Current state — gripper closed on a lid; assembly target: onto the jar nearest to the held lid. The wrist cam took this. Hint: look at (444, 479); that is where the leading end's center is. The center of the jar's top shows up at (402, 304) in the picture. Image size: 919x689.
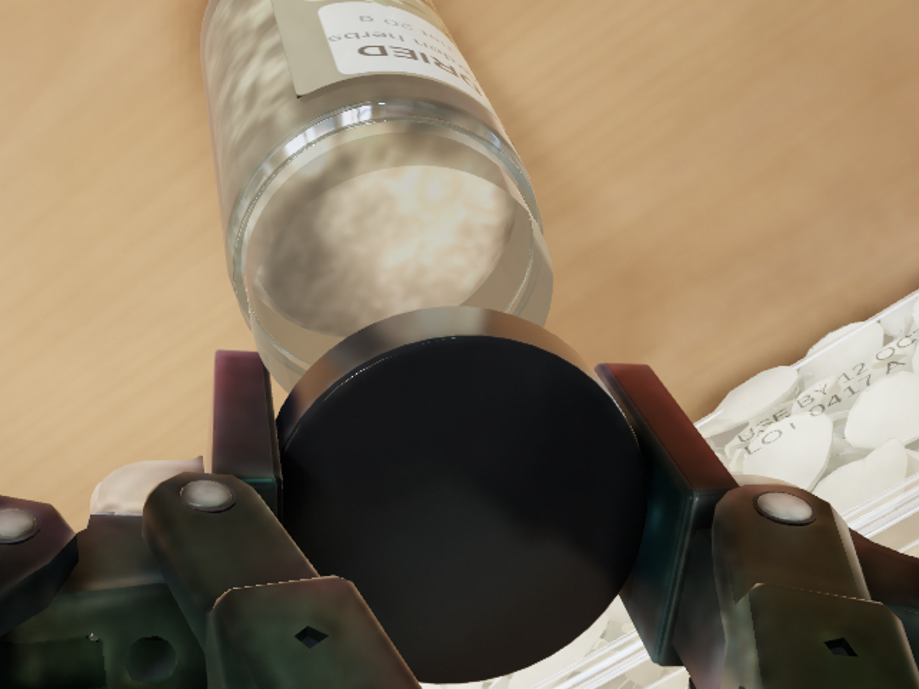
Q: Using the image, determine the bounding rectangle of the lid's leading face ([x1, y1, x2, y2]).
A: [261, 305, 625, 639]

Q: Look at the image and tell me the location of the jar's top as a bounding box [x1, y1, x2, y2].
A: [249, 165, 552, 428]

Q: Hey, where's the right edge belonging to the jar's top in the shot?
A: (551, 255)

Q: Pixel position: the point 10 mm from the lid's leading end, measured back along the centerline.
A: (458, 517)

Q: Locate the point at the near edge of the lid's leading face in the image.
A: (388, 315)

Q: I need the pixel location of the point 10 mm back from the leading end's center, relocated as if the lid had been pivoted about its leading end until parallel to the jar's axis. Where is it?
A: (462, 535)

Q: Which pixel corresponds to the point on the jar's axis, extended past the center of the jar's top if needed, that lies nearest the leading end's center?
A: (417, 346)

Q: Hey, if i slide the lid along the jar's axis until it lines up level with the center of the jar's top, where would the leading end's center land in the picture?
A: (429, 433)

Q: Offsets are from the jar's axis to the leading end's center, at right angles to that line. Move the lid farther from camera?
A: No

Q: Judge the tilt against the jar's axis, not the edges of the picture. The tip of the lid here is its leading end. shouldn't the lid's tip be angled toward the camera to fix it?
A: yes

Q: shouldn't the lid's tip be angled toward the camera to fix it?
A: yes
